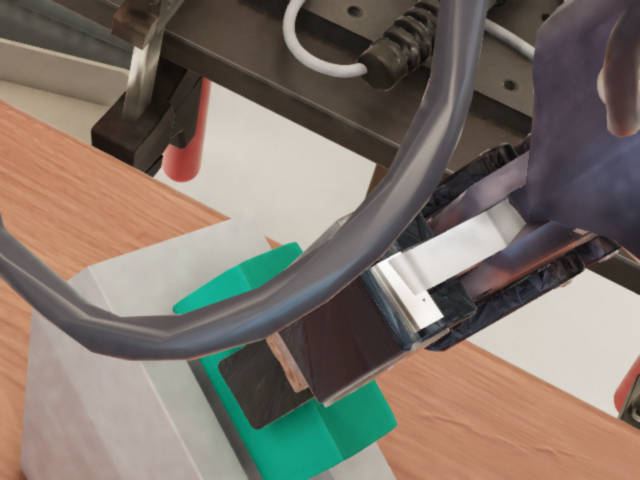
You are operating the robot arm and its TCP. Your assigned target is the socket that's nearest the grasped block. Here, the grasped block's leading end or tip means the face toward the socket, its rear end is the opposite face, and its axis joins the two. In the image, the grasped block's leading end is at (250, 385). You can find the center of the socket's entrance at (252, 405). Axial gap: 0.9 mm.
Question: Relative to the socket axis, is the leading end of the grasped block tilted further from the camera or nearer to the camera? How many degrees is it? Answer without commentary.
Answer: further, 1.1°

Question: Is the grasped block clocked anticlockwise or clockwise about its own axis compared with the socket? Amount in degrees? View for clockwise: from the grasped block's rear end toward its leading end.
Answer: anticlockwise, 0.9°

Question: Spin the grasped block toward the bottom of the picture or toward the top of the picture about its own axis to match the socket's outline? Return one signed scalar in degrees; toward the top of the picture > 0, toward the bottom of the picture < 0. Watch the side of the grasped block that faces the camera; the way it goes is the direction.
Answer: 0.9

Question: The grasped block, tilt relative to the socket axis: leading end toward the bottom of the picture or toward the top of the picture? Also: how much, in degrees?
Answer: up, 0.1°

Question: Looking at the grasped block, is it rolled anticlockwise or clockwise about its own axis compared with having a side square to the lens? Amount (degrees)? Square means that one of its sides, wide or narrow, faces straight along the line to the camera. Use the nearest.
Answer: clockwise, 1.6°

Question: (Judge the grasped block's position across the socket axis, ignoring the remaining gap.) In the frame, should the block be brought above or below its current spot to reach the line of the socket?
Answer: Below

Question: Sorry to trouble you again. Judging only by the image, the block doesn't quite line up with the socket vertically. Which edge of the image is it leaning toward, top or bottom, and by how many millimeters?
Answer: Top, 5.2 mm

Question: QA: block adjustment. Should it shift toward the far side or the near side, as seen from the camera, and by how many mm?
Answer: Near side, 2.4 mm

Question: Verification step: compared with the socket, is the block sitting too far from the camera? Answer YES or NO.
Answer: YES
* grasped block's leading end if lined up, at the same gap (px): (255, 404)
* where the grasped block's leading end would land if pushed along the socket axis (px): (248, 386)
